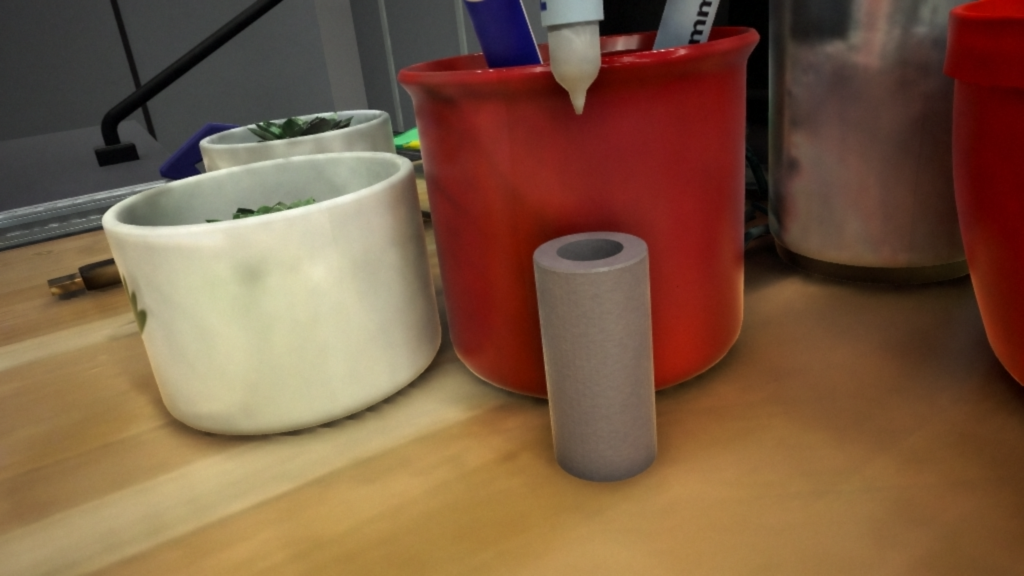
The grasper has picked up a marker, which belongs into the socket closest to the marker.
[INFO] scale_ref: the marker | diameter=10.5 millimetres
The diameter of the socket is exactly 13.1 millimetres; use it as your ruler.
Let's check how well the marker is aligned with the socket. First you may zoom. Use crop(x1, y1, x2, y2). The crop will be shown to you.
crop(360, 0, 810, 450)
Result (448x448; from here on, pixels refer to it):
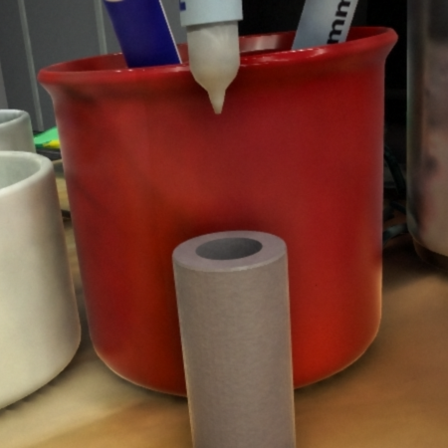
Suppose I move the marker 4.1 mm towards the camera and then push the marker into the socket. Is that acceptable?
Not yet. That move goes the wrong way. Tilt the marker's top 2° towards the camera, pivoting on its leading end. Move the marker 4.1 mm away from the camera. Then push it straight in.
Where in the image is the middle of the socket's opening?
(228, 248)
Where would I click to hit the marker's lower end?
(218, 113)
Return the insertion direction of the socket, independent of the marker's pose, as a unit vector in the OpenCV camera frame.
[0.11, 0.92, 0.37]
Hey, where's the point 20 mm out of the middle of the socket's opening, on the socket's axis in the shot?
(220, 146)
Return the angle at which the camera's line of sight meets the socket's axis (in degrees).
71°
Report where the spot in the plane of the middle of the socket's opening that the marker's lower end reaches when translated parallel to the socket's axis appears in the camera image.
(229, 255)
